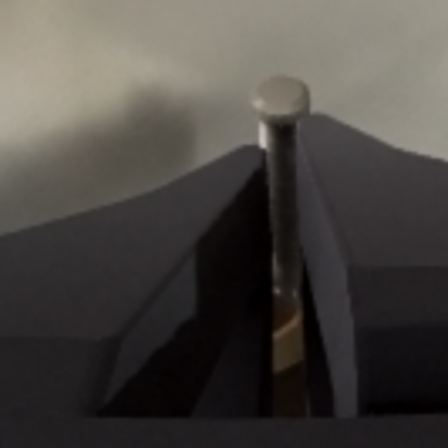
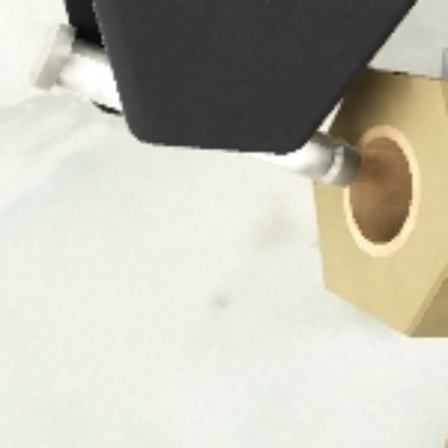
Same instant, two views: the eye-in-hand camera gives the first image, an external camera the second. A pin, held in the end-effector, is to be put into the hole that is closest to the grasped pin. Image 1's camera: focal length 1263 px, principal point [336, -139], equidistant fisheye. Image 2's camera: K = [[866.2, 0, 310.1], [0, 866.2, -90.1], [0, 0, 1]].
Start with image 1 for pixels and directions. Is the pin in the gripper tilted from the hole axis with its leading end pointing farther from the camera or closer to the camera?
farther

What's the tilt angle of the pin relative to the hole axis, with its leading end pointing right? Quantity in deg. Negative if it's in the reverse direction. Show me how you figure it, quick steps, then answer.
Leading end at [291, 294]
20 mm back along its center line: [283, 163]
If it were straight, that would be at [235, 153]
The difference has a component of 40.7 px right
At about 10.24 px/mm, that's 40.7 / 10.24 = 4.0 mm
Its rear end leans asin(4.0 / 20) = 12° that way, so its leading end points left
So: -12
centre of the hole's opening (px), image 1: [260, 308]
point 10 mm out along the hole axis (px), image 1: [231, 242]
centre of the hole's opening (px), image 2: [379, 189]
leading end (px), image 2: [350, 168]
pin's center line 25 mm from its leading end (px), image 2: [90, 71]
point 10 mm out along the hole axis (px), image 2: [281, 180]
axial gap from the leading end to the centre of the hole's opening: 0.8 mm
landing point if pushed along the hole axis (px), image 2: [357, 168]
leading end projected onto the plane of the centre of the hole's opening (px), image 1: [293, 299]
